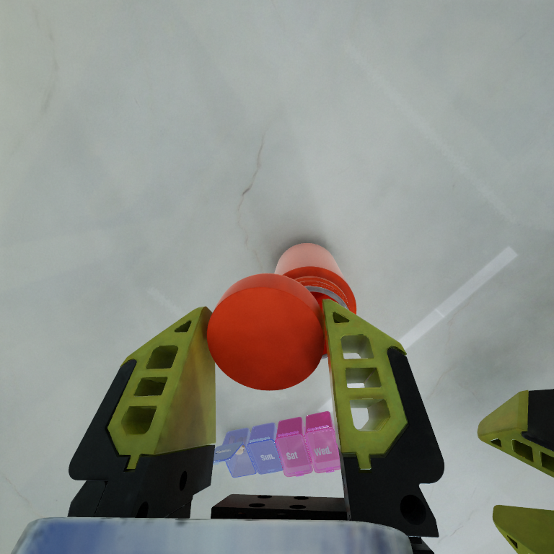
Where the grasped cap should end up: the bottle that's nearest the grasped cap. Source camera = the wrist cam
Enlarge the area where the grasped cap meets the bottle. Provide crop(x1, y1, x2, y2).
crop(180, 180, 440, 440)
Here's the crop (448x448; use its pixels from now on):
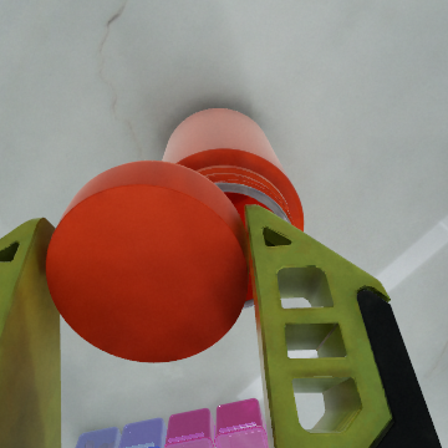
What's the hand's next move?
Swing the grasped cap's rear end 3.5° toward the viewer, pivoting on its leading end. Shift the grasped cap 20.5 mm to the right and 3.7 mm away from the viewer. Then push it straight on.
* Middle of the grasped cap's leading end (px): [153, 244]
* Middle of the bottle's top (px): [225, 250]
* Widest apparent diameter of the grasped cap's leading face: 178 px
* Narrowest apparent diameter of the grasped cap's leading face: 158 px
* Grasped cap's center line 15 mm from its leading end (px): [146, 272]
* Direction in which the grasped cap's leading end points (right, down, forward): [0.10, -0.33, 0.94]
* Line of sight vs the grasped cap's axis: 28.9°
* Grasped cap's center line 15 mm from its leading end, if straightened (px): [147, 269]
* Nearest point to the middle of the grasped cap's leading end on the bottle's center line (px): [226, 263]
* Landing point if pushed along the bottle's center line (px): [156, 232]
